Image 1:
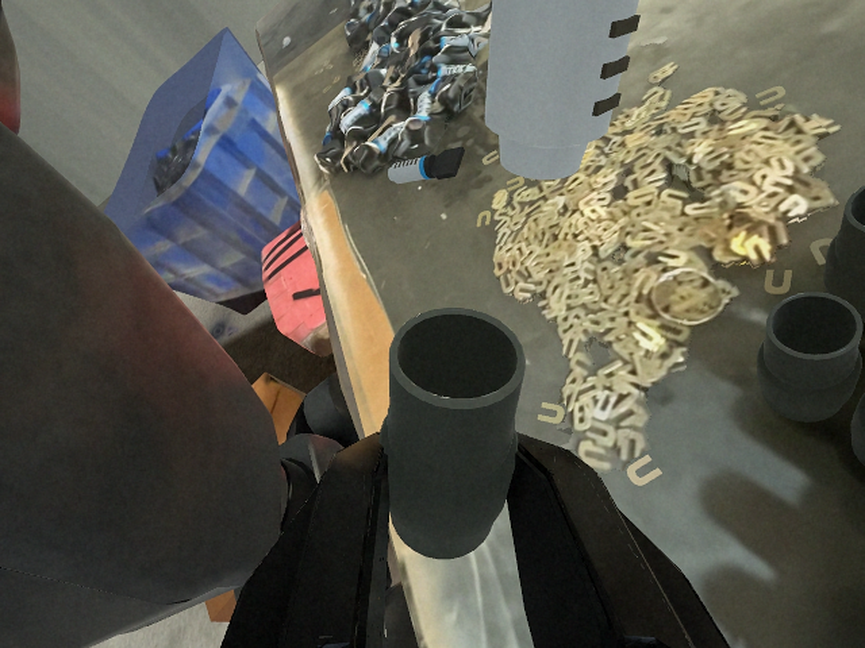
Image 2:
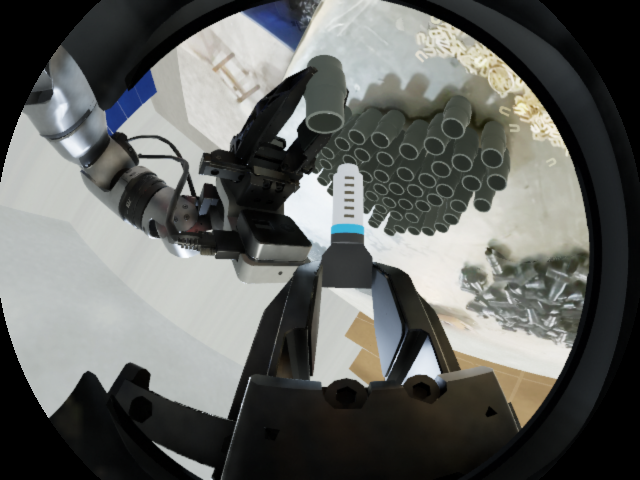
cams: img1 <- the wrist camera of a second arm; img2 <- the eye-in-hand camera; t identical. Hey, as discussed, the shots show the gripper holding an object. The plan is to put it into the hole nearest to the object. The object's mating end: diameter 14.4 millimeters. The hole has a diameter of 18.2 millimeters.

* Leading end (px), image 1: [539, 161]
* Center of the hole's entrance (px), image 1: [457, 350]
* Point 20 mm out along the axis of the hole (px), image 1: [467, 236]
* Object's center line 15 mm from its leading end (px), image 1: [560, 24]
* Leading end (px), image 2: [348, 167]
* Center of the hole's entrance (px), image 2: [324, 123]
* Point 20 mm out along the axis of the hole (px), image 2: [325, 154]
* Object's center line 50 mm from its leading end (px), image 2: [346, 270]
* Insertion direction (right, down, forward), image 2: [0.00, -0.99, 0.13]
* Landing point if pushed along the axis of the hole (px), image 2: [345, 125]
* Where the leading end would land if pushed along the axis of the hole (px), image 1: [511, 321]

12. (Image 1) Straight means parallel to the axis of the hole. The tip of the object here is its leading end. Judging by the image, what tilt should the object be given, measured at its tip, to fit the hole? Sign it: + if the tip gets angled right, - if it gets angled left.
-2°

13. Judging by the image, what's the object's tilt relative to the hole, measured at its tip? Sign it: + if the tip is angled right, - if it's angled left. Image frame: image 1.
2°

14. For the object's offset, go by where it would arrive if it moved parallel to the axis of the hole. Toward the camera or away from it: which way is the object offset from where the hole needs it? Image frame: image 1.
Away

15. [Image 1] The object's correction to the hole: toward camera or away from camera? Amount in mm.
Toward camera, 8.5 mm.

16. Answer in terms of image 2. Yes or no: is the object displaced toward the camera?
No

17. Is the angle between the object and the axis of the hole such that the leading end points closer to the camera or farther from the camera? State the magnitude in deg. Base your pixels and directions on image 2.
Farther, 1°

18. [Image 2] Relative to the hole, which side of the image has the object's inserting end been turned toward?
Right

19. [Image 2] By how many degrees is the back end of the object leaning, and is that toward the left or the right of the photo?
2°, toward the left.
